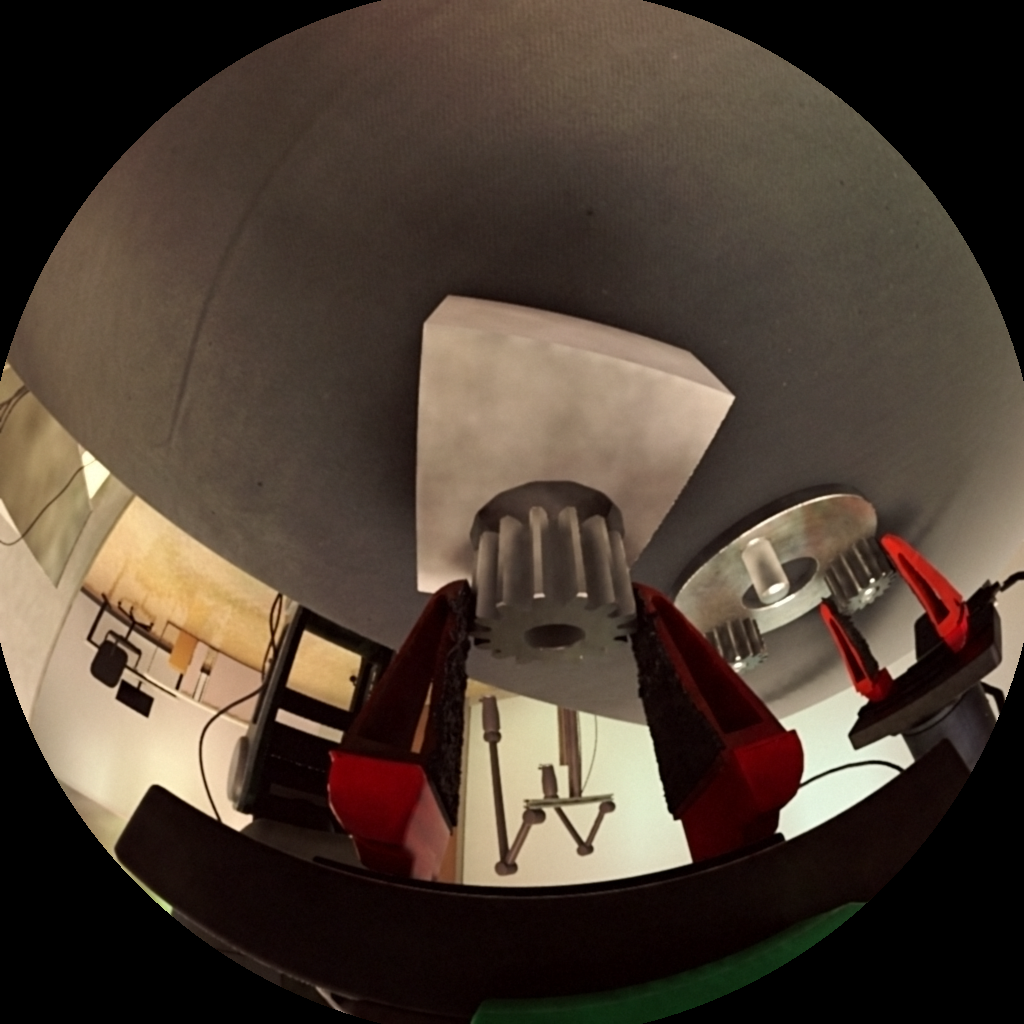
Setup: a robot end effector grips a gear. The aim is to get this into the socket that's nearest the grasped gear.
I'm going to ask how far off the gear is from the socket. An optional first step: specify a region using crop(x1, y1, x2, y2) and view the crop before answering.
crop(400, 440, 650, 690)
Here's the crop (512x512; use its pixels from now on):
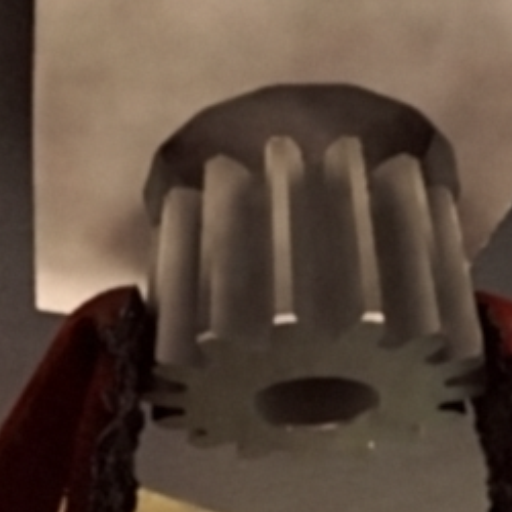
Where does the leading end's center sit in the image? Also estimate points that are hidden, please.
(305, 239)
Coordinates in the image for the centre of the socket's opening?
(303, 204)
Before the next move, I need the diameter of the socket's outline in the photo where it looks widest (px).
315 px
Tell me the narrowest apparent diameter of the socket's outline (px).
208 px
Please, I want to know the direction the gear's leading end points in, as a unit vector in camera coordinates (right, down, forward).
[0.02, -0.72, 0.69]
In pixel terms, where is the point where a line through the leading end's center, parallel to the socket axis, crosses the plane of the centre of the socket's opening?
(304, 225)
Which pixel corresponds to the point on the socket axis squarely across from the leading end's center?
(304, 219)
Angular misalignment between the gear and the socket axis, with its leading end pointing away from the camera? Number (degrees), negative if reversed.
-1
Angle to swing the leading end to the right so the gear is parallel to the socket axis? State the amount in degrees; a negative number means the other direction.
0
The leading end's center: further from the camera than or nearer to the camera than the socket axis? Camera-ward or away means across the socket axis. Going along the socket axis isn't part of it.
Further
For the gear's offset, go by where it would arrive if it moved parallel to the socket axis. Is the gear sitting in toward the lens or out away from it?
out
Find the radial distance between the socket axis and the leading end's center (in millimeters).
4.5 mm
